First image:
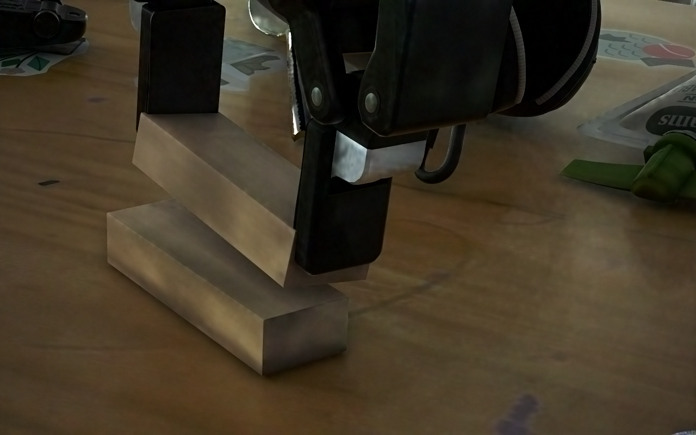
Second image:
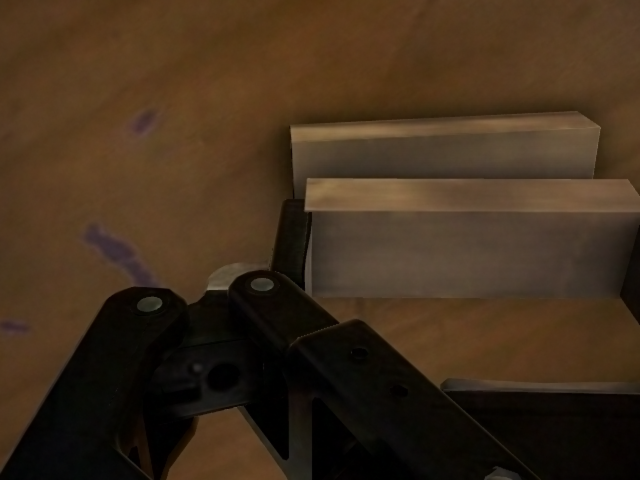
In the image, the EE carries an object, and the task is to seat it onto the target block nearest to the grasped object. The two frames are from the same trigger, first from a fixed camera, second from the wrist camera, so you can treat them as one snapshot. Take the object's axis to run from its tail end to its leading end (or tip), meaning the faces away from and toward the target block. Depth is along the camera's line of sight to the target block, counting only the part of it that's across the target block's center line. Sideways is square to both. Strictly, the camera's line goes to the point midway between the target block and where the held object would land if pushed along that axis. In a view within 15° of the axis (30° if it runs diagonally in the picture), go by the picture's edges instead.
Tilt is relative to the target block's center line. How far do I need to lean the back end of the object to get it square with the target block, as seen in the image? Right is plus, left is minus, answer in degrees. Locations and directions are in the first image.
-10°

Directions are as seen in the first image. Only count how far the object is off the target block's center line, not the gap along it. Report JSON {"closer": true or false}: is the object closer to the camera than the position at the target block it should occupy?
{"closer": false}

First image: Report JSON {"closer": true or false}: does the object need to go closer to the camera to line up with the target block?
{"closer": true}

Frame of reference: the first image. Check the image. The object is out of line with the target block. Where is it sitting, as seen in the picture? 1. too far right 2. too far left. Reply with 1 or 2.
1
